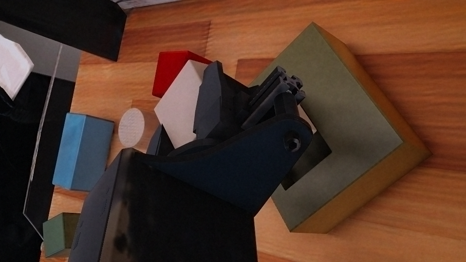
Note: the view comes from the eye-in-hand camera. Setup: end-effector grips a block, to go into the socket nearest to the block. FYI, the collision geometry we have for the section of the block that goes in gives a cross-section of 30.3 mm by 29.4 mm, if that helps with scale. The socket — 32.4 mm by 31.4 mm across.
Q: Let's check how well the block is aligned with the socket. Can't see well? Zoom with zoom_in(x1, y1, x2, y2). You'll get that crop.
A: zoom_in(130, 42, 350, 262)
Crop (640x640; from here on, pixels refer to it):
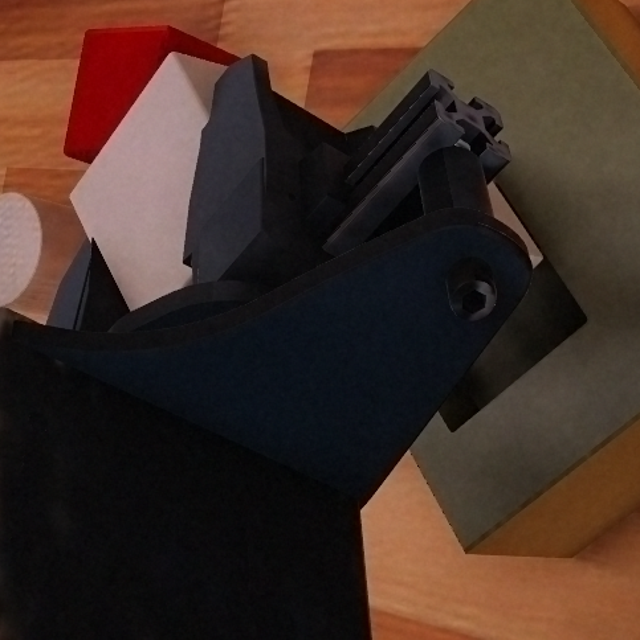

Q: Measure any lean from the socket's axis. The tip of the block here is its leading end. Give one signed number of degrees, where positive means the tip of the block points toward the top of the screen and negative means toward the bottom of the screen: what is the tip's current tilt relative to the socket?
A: 6

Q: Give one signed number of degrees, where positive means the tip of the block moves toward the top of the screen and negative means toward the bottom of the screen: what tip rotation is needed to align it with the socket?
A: -6

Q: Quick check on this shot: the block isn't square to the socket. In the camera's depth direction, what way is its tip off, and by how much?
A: Toward the camera, 6°

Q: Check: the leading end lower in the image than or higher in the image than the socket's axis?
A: higher

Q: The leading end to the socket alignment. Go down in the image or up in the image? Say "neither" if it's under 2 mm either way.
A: down

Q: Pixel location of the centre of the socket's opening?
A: (472, 307)

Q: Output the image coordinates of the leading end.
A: (445, 253)

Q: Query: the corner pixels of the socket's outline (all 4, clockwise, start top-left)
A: (370, 296), (496, 180), (588, 320), (449, 436)

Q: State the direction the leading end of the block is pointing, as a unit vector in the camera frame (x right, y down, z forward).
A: [0.72, 0.11, 0.68]

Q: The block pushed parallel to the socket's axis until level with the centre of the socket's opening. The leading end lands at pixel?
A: (477, 263)

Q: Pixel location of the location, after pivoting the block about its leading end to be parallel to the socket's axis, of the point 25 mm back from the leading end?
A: (356, 224)
